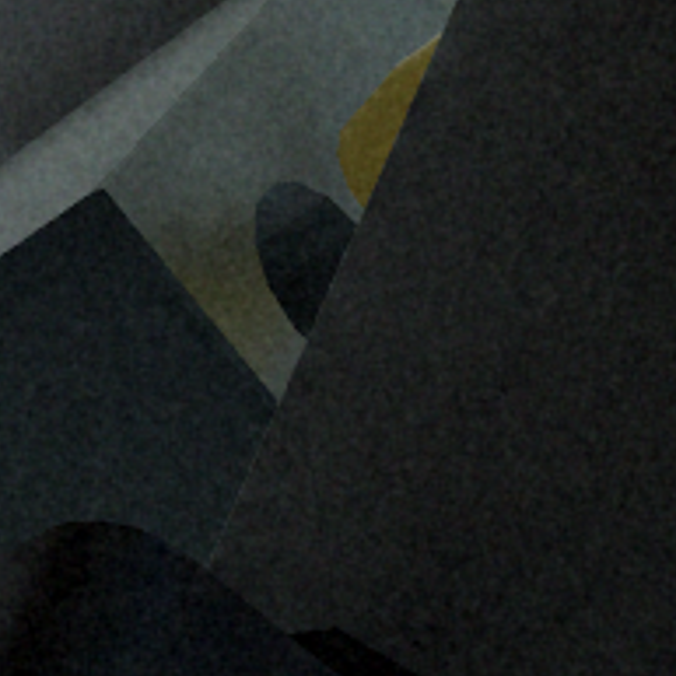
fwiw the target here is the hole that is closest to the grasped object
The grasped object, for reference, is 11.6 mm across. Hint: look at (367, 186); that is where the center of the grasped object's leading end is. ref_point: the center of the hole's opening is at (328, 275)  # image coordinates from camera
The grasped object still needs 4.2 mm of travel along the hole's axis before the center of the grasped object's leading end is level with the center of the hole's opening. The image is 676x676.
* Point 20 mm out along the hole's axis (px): (554, 134)
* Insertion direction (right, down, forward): [-0.73, 0.51, 0.45]
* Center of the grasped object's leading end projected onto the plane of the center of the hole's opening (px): (324, 214)
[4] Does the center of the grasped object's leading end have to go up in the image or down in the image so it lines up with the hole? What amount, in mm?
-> 4 mm down
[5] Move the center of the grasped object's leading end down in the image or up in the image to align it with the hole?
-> Down
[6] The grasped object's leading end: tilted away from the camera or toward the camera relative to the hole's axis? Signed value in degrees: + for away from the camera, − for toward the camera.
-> 7
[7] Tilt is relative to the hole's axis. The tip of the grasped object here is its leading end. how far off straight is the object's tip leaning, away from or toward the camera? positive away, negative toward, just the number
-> +7°
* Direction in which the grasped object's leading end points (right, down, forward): [-0.67, 0.49, 0.55]
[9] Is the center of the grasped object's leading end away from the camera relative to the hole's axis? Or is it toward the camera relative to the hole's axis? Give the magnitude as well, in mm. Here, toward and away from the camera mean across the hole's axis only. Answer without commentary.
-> 4 mm away
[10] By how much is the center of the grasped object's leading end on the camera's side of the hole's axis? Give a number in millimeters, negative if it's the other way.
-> -4
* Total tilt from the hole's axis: 7 degrees
